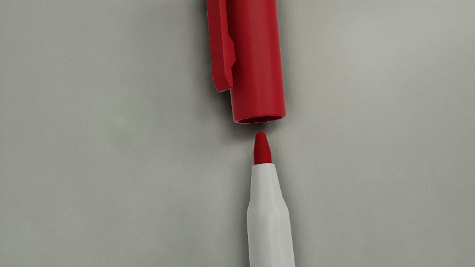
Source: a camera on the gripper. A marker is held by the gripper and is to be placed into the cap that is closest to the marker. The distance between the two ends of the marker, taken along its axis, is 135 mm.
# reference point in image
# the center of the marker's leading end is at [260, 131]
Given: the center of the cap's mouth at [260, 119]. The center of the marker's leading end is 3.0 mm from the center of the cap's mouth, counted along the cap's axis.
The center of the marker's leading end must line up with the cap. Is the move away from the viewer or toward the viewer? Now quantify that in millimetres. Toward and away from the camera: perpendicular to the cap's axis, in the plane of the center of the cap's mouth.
Away, 5.6 mm
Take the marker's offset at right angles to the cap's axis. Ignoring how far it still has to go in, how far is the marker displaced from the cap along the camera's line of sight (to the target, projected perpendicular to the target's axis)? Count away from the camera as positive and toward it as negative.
-5.6 mm
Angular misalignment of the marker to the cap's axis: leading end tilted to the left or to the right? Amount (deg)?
Right, 1 degree
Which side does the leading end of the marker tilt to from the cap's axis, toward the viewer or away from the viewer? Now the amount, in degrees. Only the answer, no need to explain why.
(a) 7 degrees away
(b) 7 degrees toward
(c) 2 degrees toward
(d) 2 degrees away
a
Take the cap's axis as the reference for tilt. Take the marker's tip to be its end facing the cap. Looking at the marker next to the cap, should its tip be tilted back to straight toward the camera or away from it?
Its tip should be tilted back toward the camera.
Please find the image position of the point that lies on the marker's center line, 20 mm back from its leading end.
[269, 235]
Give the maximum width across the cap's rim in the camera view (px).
45 px
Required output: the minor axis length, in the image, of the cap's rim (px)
5 px
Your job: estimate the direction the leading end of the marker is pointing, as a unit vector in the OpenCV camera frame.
[-0.08, -0.97, 0.22]
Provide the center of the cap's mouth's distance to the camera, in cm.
11.2 cm
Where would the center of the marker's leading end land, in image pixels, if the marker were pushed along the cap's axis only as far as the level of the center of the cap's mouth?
[258, 116]
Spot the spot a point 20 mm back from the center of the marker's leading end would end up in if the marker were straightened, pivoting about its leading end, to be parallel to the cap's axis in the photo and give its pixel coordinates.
[270, 235]
